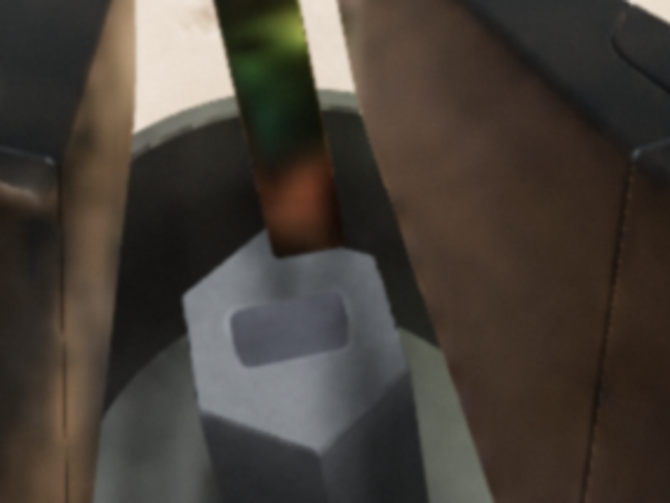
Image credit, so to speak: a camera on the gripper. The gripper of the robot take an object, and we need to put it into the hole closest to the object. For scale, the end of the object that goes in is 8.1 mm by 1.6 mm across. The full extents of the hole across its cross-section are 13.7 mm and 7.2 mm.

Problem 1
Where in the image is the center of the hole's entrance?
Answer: [289, 328]

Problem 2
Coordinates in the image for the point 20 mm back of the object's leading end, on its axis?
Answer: [278, 109]

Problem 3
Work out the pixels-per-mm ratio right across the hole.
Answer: 8.5

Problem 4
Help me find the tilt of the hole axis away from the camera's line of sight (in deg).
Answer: 34°

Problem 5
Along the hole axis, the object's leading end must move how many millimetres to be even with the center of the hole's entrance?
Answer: 18.5 mm

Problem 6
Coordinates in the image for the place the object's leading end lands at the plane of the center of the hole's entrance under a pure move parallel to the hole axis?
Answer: [330, 361]

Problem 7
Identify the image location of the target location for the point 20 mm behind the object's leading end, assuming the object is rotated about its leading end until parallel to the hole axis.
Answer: [284, 115]

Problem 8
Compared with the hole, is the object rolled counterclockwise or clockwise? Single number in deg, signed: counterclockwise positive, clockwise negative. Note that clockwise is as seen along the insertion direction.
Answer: -3

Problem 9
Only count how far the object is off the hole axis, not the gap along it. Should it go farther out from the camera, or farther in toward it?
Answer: Farther out from the camera, 4.6 mm.

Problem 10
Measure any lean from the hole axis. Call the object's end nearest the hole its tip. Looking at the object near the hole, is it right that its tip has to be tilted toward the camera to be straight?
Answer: No
